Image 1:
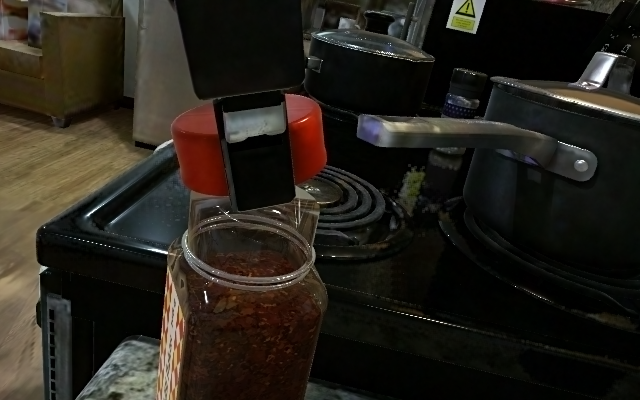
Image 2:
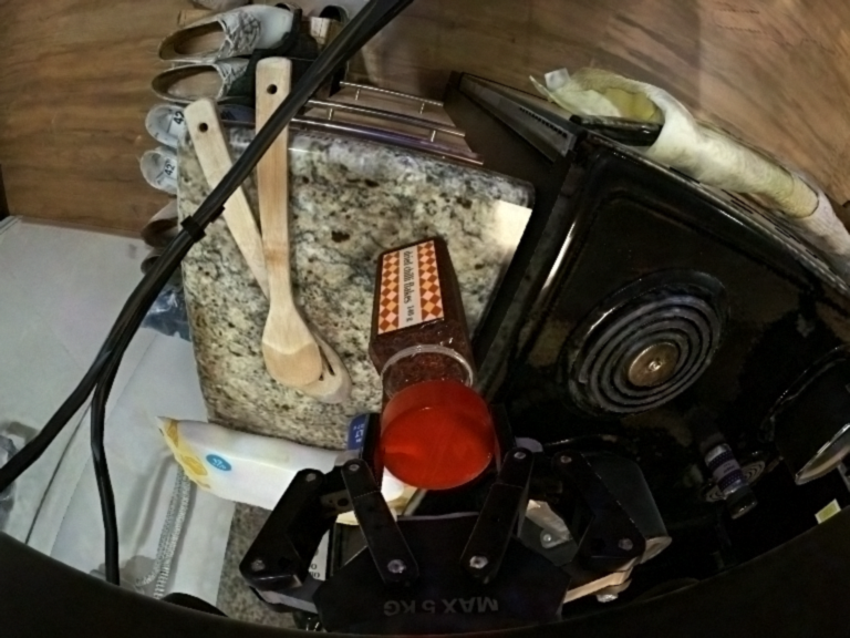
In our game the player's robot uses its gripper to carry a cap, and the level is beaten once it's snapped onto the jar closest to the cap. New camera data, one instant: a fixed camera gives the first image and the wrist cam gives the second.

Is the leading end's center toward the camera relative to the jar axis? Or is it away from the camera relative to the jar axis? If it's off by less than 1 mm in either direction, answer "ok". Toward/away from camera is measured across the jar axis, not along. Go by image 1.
away

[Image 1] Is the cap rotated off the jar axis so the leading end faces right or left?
right

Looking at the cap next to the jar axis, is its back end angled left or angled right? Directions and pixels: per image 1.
left

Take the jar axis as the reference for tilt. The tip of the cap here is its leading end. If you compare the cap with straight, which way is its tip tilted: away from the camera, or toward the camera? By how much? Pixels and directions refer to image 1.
Away from the camera, 3 degrees

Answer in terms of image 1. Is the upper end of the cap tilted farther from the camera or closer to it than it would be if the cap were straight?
closer

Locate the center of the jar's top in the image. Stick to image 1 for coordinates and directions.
(256, 198)

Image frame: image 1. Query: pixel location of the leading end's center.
(254, 166)

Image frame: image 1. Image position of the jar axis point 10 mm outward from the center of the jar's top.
(260, 174)

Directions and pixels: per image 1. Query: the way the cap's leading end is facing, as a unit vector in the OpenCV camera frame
[0.09, 0.89, 0.44]

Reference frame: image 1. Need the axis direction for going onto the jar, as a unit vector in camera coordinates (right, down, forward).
[-0.19, 0.90, 0.38]

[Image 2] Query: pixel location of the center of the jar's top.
(428, 410)

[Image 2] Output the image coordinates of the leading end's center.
(435, 424)

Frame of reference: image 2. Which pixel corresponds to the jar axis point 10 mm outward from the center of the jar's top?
(429, 425)

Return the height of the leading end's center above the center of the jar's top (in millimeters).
11.6 mm

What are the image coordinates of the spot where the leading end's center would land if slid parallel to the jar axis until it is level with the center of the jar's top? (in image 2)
(434, 407)

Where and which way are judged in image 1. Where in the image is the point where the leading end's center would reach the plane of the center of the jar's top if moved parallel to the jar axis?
(250, 194)

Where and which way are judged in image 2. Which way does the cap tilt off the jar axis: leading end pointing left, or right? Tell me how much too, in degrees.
right, 1 deg

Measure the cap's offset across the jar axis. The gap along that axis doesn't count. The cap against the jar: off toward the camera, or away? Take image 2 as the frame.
toward the camera
